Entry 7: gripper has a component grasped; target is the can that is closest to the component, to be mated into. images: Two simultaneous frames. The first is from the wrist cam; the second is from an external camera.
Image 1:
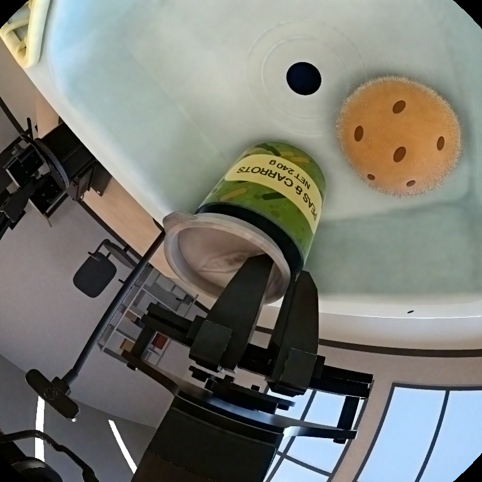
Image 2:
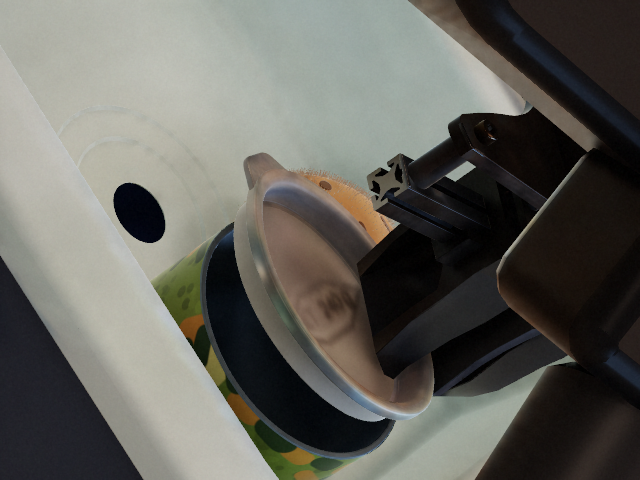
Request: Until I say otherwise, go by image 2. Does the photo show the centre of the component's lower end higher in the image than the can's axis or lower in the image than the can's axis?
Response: Higher
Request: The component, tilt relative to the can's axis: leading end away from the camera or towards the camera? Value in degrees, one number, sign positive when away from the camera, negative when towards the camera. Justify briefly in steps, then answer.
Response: Leading end at x=315, y=310
10 mm back along its center line: x=348, y=288
If it were straight, that would be at x=344, y=290
The difference has a component of 5.8 px away from the camera
At about 2.57 px/mm, that's 5.8 / 2.57 = 2.3 mm
Its tail end leans asin(2.3 / 10) = 13° that way, so its leading end points towards the camera
Answer: -13
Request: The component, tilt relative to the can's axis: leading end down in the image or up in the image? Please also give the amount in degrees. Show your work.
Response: Leading end at x=315, y=310
10 mm back along its center line: x=348, y=288
If it were straight, that would be at x=344, y=290
The difference has a component of 0.2 px up in the image
At about 4.36 px/mm, that's 0.2 / 4.36 = 0.0 mm
Its tail end leans asin(0.0 / 10) = 0° that way
Answer: 0 degrees
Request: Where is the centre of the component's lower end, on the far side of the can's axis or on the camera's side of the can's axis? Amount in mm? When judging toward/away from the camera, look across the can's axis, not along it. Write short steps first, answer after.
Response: Image 2: leading end at x=315, y=310, can at x=304, y=335
Image 1: leading end at x=228, y=258, can at x=245, y=247
Let g be the gap along the axis, d the offset away from image 2's camera, and s the offset downward in image 2
s ≈ -3.5 mm
In image 2 it looks 5.3 mm out along the axis: 0.79 g + 0.61 d = 5.3
In image 1 it looks 8.7 mm out along the axis: 0.88 g - 0.39 d + 0.28 s = 8.7
Solving: g = 9.4 mm, d = -3.5 mm
Answer: Camera's side, 3.5 mm
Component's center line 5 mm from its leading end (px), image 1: x=225, y=265
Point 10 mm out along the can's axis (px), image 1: x=236, y=263
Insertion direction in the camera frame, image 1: [0.43, -0.75, 0.50]
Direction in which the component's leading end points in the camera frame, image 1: [0.26, -0.71, 0.65]
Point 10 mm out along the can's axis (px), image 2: x=332, y=316
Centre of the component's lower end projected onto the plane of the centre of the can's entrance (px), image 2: x=288, y=327
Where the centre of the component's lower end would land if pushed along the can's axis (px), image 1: x=236, y=243
